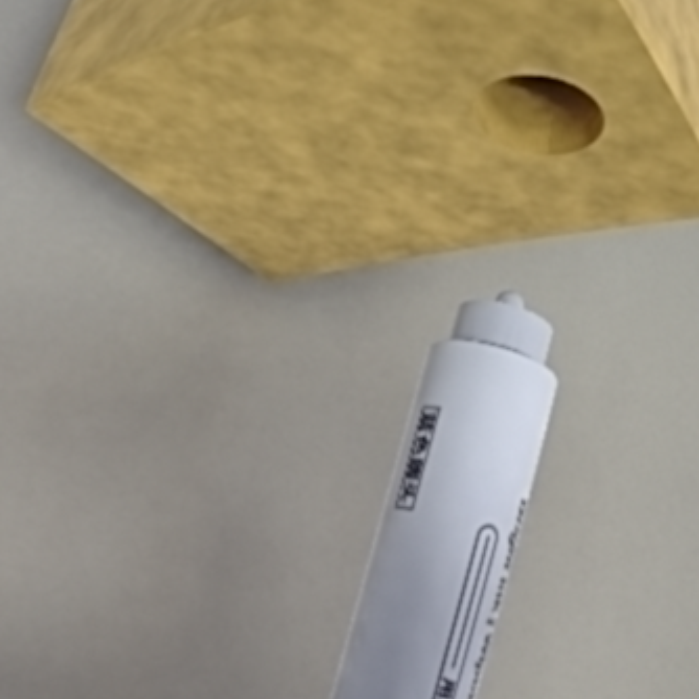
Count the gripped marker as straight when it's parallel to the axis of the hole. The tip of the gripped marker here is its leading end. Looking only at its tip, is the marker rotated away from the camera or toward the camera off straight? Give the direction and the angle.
Toward the camera, 7.0°
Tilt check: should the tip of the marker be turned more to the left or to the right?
left
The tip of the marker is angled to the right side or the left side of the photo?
It is angled to the right side.
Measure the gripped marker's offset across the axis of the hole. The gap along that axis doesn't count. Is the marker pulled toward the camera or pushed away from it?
pulled
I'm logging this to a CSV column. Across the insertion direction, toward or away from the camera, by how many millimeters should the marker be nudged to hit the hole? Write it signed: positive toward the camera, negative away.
-3.1
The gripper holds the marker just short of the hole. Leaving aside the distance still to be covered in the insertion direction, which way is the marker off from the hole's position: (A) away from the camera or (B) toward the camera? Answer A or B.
B
